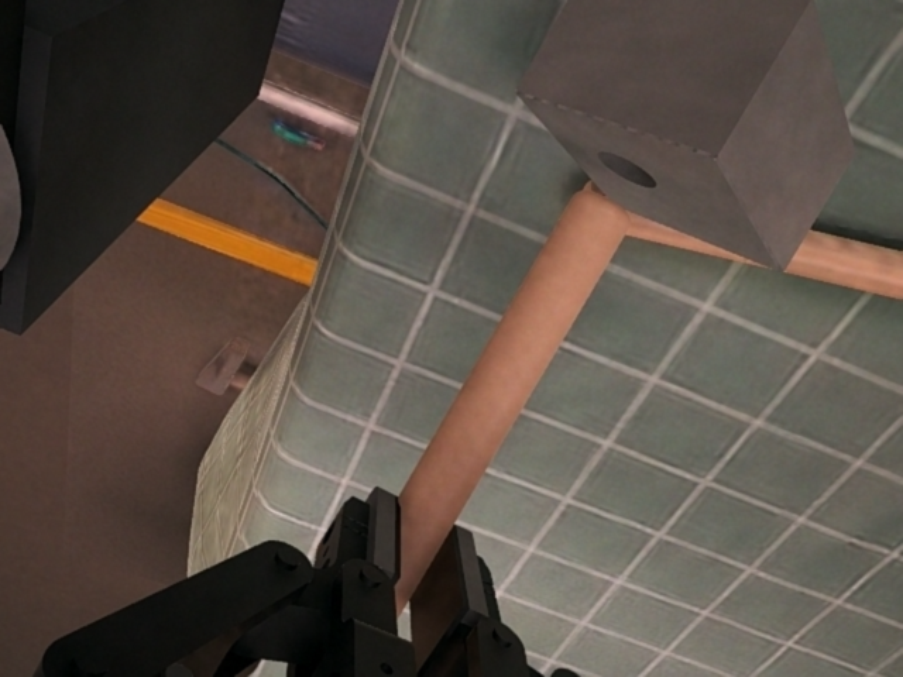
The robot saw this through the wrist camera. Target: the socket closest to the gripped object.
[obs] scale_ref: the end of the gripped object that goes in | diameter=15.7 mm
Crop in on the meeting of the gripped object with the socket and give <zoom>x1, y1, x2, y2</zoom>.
<zoom>400, 50, 720, 370</zoom>
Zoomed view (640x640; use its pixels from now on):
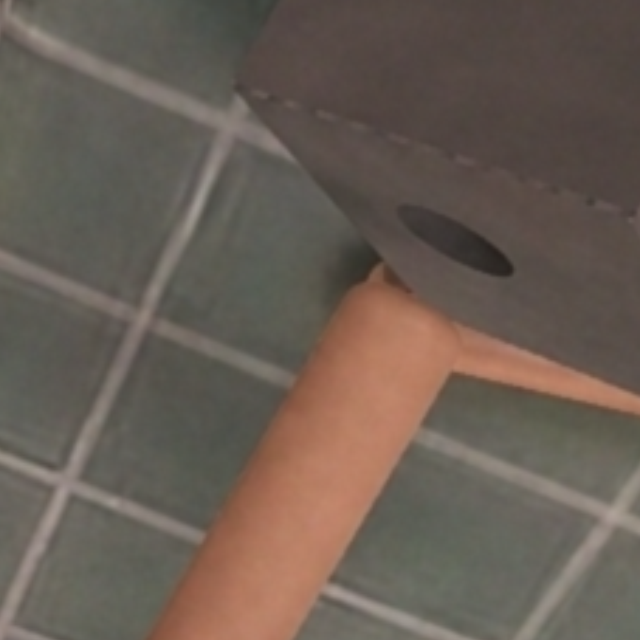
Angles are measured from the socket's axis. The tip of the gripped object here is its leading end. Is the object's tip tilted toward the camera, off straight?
Yes.
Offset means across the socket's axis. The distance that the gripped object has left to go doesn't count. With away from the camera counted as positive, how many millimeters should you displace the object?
7.2 mm
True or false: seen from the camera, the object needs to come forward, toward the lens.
False
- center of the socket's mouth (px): (454, 241)
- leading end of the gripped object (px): (415, 303)
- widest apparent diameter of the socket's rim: 134 px
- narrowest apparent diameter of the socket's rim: 35 px
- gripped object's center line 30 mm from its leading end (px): (290, 517)
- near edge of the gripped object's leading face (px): (419, 295)
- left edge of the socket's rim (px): (395, 208)
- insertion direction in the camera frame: [0.51, -0.86, -0.03]
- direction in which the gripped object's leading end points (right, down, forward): [0.49, -0.86, -0.11]
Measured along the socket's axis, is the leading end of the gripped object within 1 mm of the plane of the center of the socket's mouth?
no
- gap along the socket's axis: 10.6 mm
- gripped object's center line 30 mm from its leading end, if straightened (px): (289, 515)
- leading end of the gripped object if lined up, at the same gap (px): (410, 314)
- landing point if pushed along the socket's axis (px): (460, 227)
